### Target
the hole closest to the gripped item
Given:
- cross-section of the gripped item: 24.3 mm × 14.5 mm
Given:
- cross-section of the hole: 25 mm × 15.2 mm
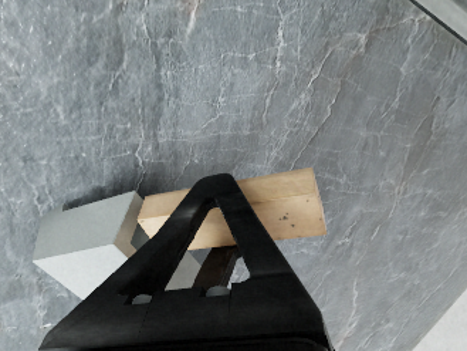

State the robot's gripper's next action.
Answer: Tilt the gripped item's rear end 4° up in the image and 7° towards the camera, pivoting on its leading end. Shift the gripped item 8.9 mm down in the image. Then push it straight in.
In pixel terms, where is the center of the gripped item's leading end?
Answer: (152, 224)
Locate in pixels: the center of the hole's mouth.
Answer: (150, 245)
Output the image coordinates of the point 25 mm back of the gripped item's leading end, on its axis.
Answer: (202, 217)
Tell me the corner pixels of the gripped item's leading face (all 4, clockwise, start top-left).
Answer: (145, 195), (167, 228), (160, 253), (135, 220)
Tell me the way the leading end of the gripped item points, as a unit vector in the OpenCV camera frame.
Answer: [-0.92, 0.20, 0.34]
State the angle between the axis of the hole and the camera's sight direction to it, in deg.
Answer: 53
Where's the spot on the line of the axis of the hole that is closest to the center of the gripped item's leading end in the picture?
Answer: (156, 244)
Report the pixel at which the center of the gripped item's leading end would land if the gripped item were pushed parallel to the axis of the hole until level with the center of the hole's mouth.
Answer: (147, 225)
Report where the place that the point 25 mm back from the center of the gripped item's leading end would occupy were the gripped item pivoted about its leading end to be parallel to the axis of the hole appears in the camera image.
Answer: (198, 214)
